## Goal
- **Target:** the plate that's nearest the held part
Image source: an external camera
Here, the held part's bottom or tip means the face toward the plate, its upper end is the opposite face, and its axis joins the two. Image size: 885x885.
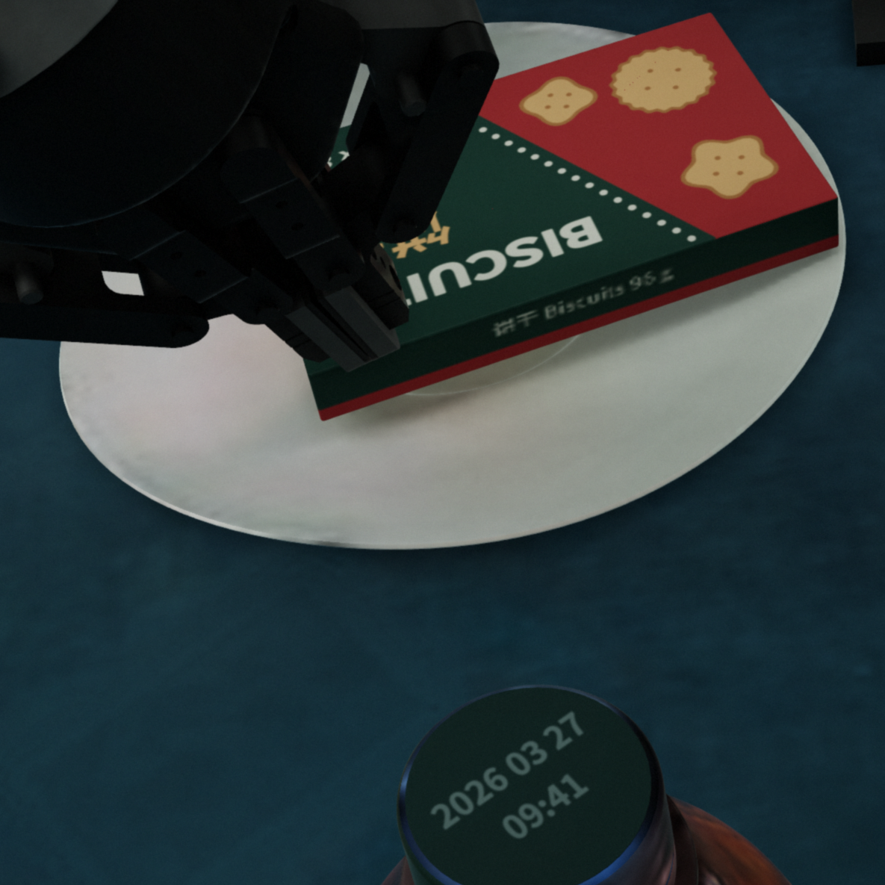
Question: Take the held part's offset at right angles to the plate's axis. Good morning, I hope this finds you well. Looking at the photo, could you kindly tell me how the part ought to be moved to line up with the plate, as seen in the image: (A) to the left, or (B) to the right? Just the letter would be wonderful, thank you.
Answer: A

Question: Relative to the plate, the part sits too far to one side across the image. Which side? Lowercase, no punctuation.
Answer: right

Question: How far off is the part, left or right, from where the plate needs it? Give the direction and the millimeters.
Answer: 26.5 mm right
